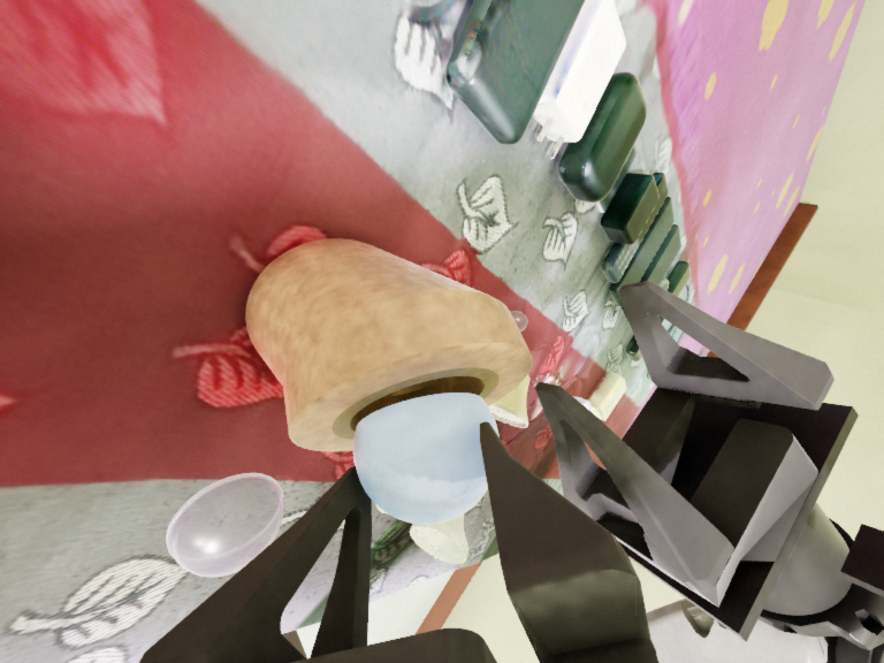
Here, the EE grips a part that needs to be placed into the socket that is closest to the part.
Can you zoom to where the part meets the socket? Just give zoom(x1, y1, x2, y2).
zoom(280, 270, 560, 550)
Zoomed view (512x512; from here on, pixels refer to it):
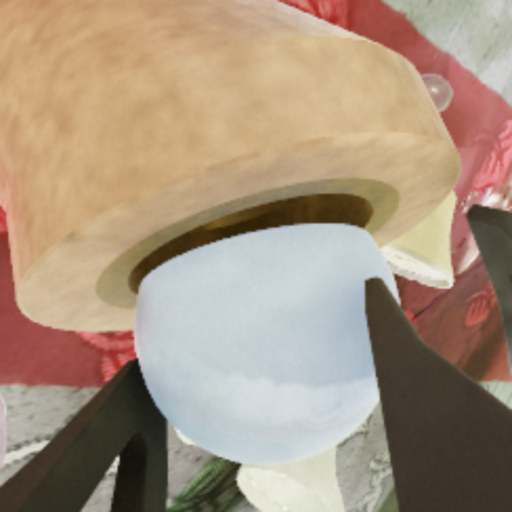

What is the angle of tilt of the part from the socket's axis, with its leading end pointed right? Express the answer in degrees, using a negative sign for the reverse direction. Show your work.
Leading end at [259, 267]
30 mm back along its center line: [285, 399]
If it were straight, that would be at [297, 395]
The difference has a component of 12.9 px left
At about 4.56 px/mm, that's 12.9 / 4.56 = 2.8 mm
Its back end leans asin(2.8 / 30) = 5° that way, so its leading end points right
So: 5
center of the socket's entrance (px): [255, 251]
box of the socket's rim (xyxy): [128, 193, 373, 299]
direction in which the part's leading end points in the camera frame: [-0.22, -0.86, 0.46]
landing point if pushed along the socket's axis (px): [254, 251]
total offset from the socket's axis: 0.6 mm
